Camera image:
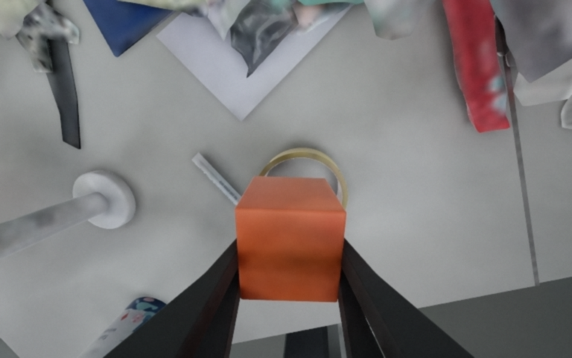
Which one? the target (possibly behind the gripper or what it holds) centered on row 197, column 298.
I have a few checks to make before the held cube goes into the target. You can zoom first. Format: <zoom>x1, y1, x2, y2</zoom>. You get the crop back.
<zoom>250, 100, 450, 300</zoom>
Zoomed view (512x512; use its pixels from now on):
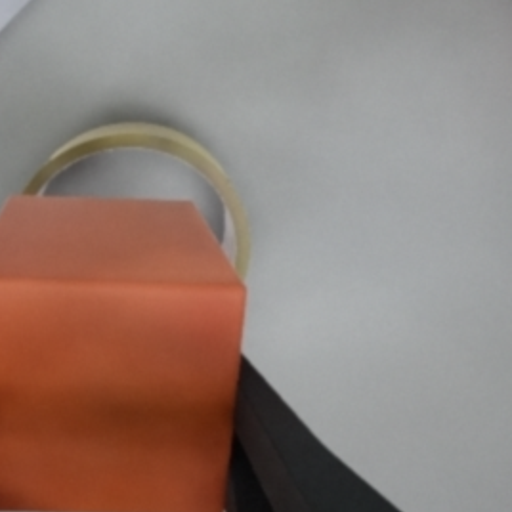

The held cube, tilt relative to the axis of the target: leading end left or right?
left

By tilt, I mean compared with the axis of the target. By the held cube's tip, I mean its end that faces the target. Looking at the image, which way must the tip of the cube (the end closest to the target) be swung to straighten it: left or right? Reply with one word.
right

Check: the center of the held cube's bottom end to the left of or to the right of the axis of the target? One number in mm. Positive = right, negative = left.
-5.5

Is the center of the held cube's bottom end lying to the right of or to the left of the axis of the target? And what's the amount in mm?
left, 5.5 mm

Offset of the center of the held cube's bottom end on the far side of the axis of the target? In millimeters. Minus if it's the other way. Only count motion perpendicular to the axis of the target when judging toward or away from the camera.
-8.4

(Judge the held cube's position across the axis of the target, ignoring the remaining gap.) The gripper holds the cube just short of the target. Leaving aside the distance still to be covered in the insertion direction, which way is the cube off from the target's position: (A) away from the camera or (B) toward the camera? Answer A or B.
B

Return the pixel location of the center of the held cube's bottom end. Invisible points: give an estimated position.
(98, 286)

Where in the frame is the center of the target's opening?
(124, 250)

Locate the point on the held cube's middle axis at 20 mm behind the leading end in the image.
(97, 325)

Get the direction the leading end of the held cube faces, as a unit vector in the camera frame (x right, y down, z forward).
[0.02, -0.29, 0.96]

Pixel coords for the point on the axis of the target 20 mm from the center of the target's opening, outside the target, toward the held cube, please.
(120, 273)

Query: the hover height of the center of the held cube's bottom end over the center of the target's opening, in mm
48.9 mm

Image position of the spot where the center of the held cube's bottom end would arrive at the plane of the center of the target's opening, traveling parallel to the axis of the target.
(114, 225)

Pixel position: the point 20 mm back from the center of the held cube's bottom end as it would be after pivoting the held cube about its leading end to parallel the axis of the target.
(88, 324)

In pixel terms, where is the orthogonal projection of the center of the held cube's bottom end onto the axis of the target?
(112, 318)
